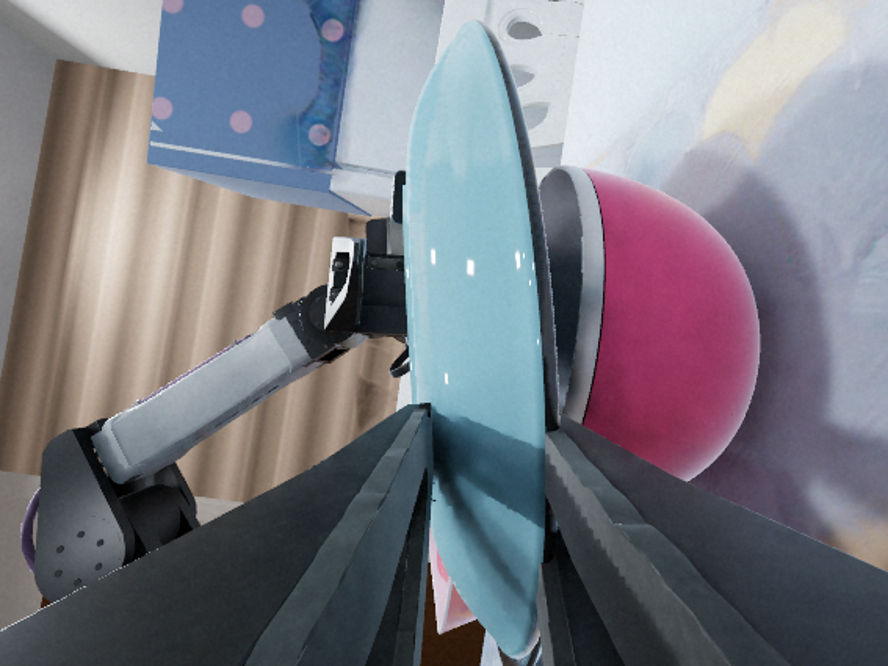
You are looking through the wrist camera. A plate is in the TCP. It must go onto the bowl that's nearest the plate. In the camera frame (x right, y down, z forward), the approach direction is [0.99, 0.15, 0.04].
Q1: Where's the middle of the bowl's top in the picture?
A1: [523, 325]

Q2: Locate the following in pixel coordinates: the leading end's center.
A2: [468, 319]

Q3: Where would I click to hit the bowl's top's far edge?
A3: [499, 321]

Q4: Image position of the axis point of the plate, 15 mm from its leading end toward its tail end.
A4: [428, 322]

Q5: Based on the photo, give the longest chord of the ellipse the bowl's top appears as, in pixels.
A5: 338

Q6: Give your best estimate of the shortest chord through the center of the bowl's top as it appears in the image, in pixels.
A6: 78

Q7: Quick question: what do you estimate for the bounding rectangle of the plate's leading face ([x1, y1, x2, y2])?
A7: [445, 19, 563, 655]

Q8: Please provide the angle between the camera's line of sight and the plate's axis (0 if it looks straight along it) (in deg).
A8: 82.4

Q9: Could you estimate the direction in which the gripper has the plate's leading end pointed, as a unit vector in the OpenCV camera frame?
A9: [0.99, -0.05, 0.12]

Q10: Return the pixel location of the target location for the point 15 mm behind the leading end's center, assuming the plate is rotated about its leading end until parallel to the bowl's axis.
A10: [428, 313]

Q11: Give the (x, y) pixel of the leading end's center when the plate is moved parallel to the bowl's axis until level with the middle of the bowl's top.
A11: [528, 328]

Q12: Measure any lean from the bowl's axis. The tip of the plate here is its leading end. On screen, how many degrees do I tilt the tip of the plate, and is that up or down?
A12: 12.1°, down

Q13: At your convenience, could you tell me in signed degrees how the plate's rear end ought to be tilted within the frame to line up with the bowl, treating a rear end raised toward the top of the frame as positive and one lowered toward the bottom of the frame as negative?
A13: +12.1°

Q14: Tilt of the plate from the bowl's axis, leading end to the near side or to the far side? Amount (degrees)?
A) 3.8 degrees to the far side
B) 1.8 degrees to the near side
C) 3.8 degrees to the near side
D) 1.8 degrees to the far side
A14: A

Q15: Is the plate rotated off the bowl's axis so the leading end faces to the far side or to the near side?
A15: far side

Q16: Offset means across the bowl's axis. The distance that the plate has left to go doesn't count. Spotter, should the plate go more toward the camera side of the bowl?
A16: No

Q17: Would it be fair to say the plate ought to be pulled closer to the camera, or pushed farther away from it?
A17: pushed
